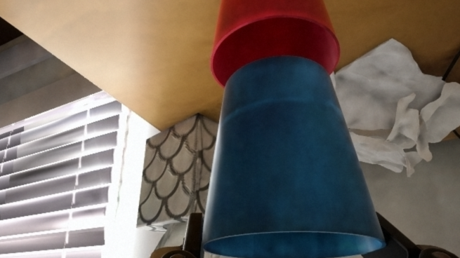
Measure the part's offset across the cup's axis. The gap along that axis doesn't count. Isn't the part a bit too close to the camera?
Yes
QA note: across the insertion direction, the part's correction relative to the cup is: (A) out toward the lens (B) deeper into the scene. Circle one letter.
B
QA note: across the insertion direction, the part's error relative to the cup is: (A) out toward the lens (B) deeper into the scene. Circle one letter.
A
